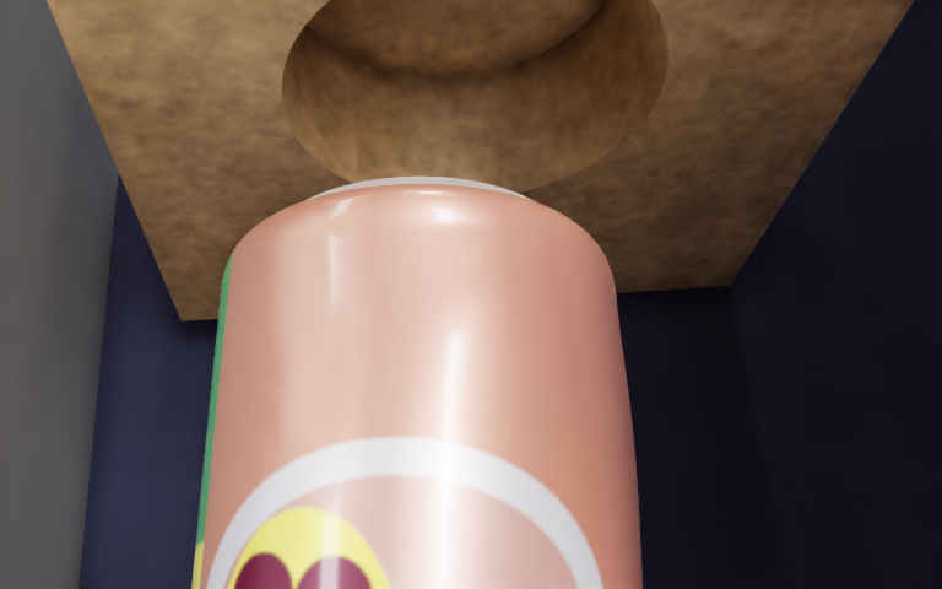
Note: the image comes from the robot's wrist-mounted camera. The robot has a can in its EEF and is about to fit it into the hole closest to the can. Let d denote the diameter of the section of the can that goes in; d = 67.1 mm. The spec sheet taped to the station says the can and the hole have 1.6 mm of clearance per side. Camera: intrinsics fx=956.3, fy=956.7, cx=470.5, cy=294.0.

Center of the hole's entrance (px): (477, 93)
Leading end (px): (423, 248)
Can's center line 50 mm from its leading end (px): (419, 542)
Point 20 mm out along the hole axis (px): (490, 183)
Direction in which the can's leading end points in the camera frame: [-0.01, -0.92, 0.39]
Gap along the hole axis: 27.8 mm
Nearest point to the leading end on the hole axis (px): (496, 221)
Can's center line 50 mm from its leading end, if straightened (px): (452, 534)
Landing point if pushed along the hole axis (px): (409, 122)
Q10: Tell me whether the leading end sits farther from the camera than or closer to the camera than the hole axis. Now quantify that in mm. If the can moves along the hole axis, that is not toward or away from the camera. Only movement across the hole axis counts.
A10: Farther, 5.9 mm
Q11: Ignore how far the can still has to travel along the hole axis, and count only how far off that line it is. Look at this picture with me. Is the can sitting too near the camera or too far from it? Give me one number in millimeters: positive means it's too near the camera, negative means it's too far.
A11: -5.9 mm
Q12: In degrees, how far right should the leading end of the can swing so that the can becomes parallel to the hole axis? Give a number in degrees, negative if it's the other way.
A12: -6
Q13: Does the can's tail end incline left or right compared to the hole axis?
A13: Left
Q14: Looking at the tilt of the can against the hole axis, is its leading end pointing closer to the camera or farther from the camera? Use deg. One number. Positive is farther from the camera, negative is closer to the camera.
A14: -5
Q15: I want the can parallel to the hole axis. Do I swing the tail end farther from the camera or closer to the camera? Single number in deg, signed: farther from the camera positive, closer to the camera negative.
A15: -5
